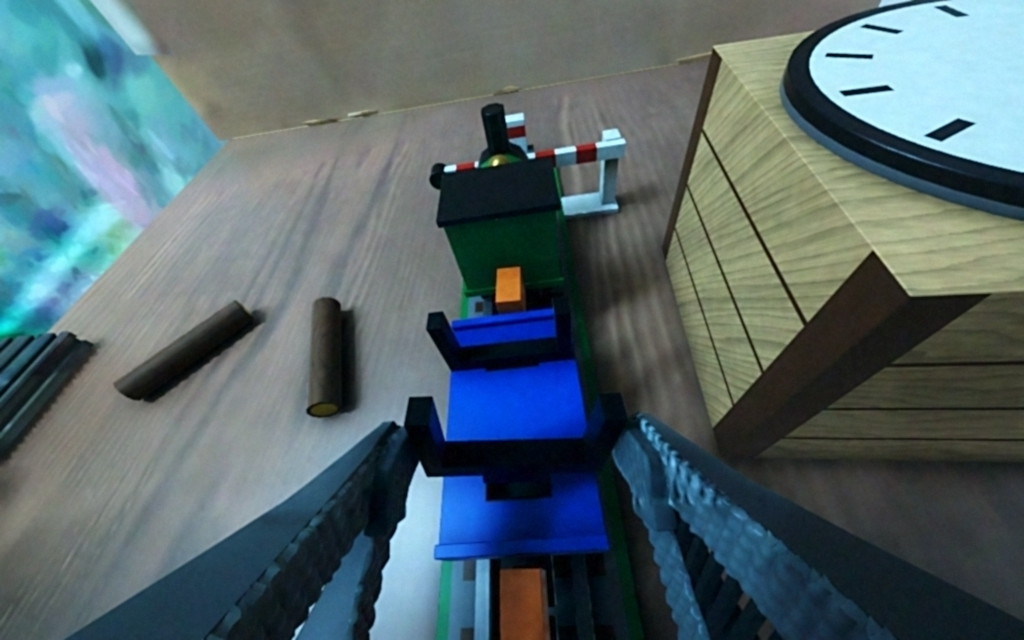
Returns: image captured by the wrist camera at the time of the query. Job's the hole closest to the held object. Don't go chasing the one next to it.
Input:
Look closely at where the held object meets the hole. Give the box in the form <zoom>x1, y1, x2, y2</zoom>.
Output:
<zoom>430, 390, 570, 530</zoom>
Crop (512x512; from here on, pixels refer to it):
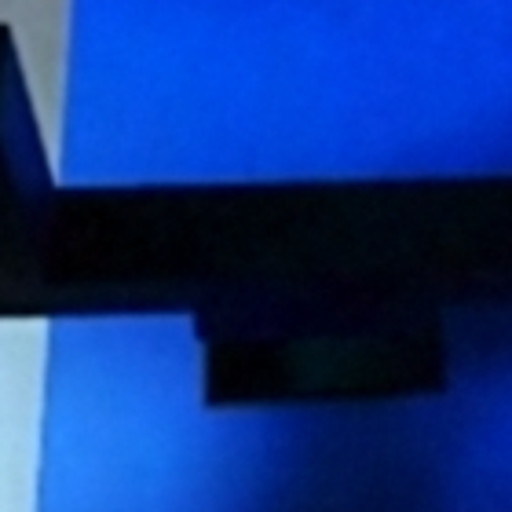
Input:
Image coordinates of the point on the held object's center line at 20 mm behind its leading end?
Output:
(310, 209)
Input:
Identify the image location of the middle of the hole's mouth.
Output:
(320, 336)
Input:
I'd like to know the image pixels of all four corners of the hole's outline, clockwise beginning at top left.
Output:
(212, 292), (425, 275), (435, 382), (212, 398)
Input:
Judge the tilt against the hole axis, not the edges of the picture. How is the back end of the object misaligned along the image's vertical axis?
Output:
Tilted up
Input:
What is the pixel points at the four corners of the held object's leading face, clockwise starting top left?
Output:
(201, 264), (408, 258), (415, 340), (199, 347)
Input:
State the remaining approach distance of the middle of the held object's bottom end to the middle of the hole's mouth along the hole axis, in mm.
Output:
Hard to tell when looking along the axis: about 0 to 15 mm. A look from the side would help.
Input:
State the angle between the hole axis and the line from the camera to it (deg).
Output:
14
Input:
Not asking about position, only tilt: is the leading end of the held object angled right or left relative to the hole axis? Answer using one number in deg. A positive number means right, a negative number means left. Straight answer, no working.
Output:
-9
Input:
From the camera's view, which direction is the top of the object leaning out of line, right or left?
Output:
Right
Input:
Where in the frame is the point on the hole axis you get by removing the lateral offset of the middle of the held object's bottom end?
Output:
(302, 307)
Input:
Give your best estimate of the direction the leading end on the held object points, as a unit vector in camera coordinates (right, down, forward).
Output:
[-0.01, 0.69, 0.73]
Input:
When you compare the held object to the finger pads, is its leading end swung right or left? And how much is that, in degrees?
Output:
0 degrees
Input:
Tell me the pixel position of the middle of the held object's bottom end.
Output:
(306, 302)
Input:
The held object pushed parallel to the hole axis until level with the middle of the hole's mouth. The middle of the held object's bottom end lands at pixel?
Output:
(323, 331)
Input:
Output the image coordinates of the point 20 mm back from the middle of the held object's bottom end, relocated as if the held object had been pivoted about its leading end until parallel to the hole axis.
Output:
(270, 240)
